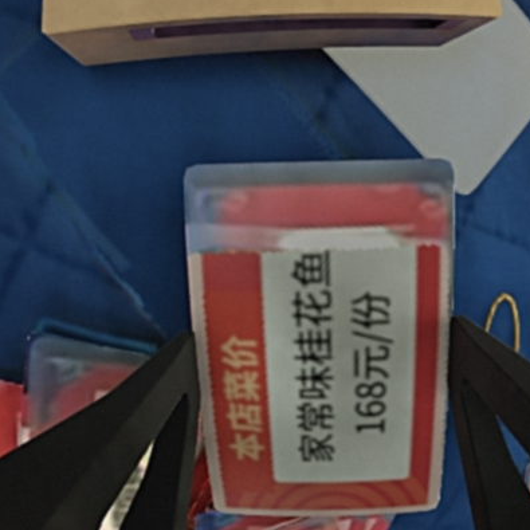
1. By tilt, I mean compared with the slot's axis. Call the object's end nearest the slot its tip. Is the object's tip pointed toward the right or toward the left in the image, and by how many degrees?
Toward the right, 4°

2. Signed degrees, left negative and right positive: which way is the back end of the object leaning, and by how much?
-4°

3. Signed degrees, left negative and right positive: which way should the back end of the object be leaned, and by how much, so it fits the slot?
+4°

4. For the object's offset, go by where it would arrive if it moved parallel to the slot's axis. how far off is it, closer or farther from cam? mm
farther, 3 mm

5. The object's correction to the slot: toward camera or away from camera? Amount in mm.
Toward camera, 3 mm.

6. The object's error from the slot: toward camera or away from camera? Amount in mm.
Away from camera, 3 mm.
